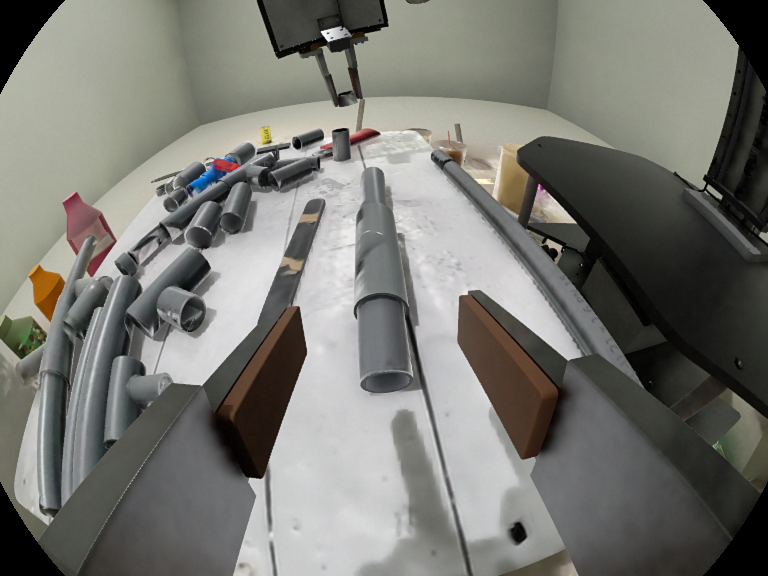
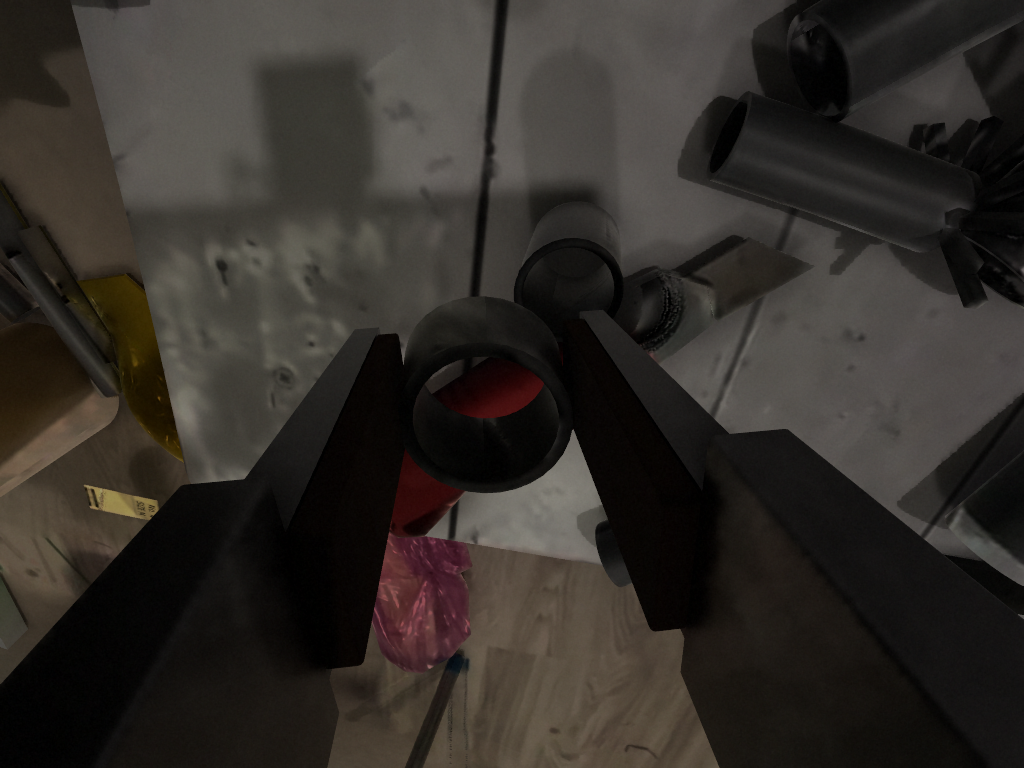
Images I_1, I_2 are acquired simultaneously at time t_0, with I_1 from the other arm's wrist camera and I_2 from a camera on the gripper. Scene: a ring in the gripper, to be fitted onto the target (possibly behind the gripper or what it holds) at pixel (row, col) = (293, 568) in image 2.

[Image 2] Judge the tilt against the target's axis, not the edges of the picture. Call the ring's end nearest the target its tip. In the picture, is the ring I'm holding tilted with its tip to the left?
Yes
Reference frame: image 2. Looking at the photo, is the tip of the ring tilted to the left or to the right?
To the left.
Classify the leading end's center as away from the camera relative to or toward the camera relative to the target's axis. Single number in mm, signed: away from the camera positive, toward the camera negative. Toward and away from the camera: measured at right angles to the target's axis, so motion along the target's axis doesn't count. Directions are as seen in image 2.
2.1
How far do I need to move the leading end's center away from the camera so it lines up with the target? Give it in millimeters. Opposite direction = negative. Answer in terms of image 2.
-2.1
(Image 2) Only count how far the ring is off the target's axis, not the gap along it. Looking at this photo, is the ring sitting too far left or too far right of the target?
It's sitting too far left.
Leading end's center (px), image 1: (348, 104)
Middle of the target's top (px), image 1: (340, 130)
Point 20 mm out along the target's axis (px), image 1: (339, 116)
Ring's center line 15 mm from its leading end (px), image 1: (345, 94)
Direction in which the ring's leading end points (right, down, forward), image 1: [0.20, 0.66, 0.72]
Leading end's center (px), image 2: (483, 364)
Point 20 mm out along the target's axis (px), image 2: (567, 328)
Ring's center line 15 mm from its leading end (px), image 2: (487, 411)
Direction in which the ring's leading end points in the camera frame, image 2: [-0.08, -0.50, 0.86]
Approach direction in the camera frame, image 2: [0.10, -0.49, 0.86]
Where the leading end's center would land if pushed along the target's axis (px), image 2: (507, 291)
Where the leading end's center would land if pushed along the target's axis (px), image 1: (350, 128)
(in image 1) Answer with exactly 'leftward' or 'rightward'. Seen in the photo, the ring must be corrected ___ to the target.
leftward
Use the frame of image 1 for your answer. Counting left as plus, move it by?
13.9 mm
